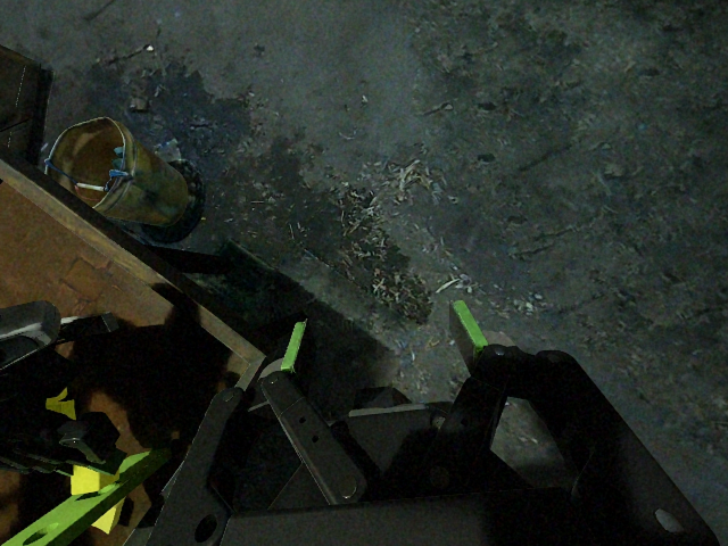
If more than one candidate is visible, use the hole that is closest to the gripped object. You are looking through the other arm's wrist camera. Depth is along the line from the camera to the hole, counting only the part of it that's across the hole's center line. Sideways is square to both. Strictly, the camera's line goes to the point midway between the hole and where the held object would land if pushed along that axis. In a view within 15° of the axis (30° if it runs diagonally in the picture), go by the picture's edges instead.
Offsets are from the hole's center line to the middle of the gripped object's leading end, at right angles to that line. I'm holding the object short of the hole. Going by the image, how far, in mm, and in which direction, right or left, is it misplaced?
1.4 mm, left
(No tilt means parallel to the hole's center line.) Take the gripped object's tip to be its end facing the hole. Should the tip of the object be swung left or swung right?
It should be swung right.
